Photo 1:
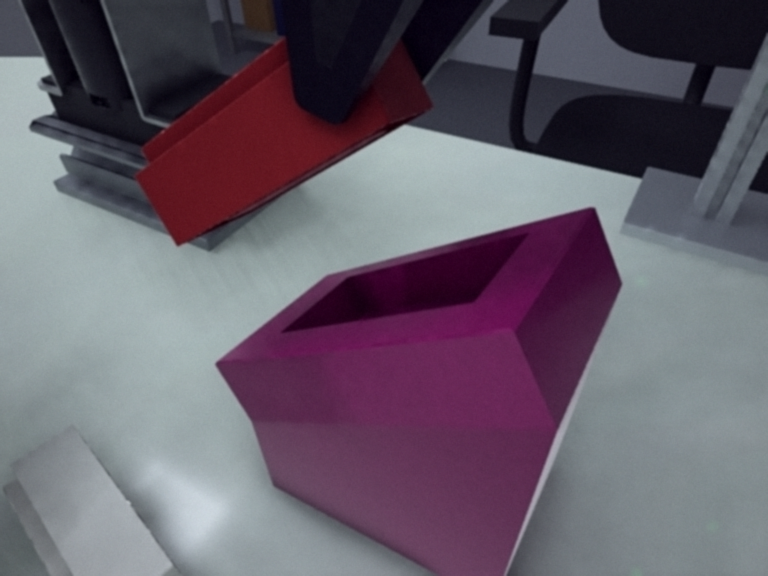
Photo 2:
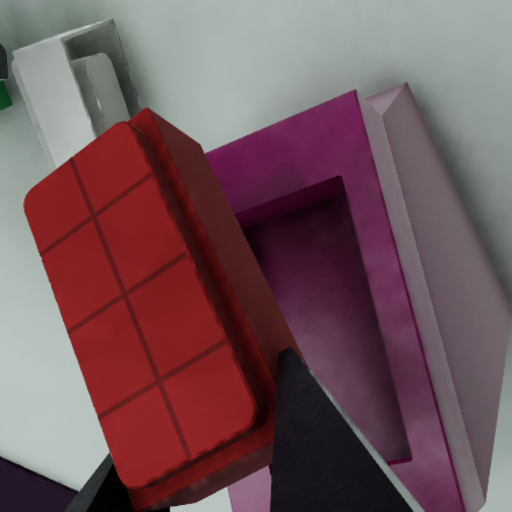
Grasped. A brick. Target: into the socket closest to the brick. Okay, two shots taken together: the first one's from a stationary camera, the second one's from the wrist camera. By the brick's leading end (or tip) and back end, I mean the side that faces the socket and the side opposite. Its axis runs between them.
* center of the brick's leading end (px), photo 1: (303, 178)
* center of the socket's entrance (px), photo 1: (395, 286)
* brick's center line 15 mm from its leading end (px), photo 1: (272, 120)
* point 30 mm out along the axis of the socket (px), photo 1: (343, 183)
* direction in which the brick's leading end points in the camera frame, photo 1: [0.46, 0.86, 0.20]
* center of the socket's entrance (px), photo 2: (306, 330)
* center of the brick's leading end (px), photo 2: (196, 315)
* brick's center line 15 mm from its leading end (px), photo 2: (154, 303)
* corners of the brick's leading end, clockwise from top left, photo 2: (84, 225), (199, 142), (338, 429), (193, 504)
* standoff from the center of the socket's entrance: 35.4 mm
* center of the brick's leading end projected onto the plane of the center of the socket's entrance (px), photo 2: (273, 324)
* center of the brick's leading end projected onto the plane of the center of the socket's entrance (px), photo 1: (369, 303)
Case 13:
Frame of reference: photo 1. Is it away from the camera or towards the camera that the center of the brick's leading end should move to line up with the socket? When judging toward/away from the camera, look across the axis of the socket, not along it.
away
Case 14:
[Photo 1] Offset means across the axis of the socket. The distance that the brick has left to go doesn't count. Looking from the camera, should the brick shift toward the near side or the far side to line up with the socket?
Far side
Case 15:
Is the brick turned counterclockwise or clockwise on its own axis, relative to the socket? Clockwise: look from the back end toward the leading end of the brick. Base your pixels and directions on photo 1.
counterclockwise
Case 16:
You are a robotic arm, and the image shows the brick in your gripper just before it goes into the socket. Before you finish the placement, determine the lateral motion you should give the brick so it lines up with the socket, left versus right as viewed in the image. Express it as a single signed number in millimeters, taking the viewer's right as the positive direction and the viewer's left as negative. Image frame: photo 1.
+8.2 mm
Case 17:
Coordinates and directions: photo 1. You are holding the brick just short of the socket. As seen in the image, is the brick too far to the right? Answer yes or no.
No
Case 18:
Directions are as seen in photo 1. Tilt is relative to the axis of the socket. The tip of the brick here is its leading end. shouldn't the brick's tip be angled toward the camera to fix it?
no
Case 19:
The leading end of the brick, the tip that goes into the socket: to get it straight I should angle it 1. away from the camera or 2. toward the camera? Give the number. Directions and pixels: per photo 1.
1
